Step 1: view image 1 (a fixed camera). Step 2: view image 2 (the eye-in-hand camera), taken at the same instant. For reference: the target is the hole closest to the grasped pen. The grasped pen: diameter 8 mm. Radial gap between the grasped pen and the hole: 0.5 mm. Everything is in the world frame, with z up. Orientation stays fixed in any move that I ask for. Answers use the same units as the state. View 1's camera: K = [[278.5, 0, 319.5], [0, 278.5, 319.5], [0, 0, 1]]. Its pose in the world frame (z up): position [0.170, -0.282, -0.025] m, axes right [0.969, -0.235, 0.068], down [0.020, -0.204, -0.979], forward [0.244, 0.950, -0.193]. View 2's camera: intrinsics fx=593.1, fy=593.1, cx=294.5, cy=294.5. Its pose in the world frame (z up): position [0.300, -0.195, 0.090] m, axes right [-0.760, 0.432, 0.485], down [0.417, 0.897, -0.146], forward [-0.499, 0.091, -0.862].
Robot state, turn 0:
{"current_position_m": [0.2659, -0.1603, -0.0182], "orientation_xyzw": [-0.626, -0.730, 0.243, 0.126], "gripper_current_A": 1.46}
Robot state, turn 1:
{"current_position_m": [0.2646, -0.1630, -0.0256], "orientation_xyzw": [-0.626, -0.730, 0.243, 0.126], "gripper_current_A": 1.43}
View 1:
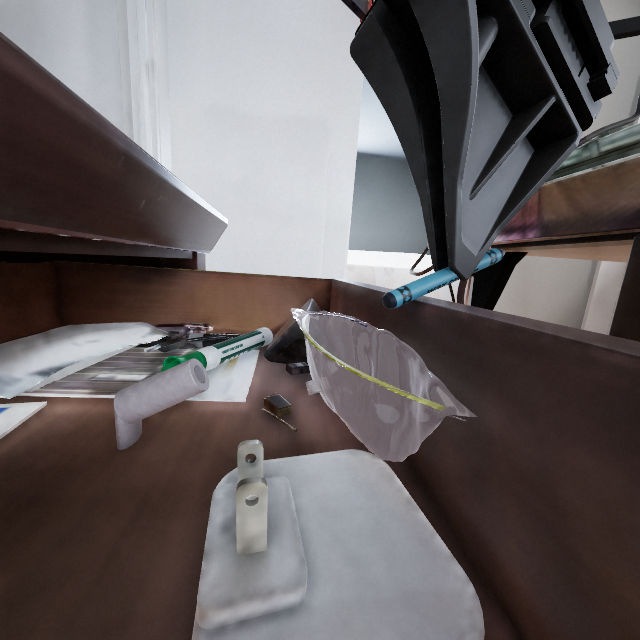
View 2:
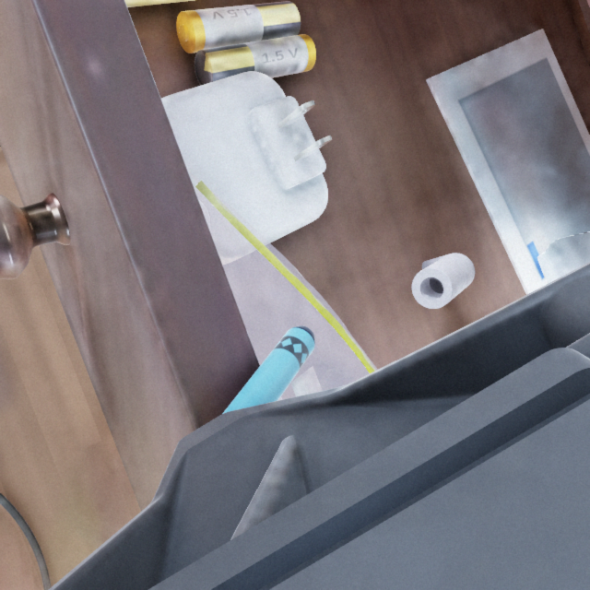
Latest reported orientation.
[-0.626, -0.730, 0.243, 0.126]
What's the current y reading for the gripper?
-0.1630 m
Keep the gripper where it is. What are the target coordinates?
[0.2646, -0.1630, -0.0256]
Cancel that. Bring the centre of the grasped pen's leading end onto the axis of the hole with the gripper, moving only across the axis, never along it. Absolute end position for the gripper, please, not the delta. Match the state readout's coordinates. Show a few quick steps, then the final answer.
Now at [0.2646, -0.1630, -0.0256]
Move by [-0.0002, 0.0090, 0.0022]
x: 0.2646 - 0.0002 = 0.2644
y: -0.1630 + 0.0090 = -0.1540
z: -0.0256 + 0.0022 = -0.0234
Answer: [0.2644, -0.1540, -0.0234]
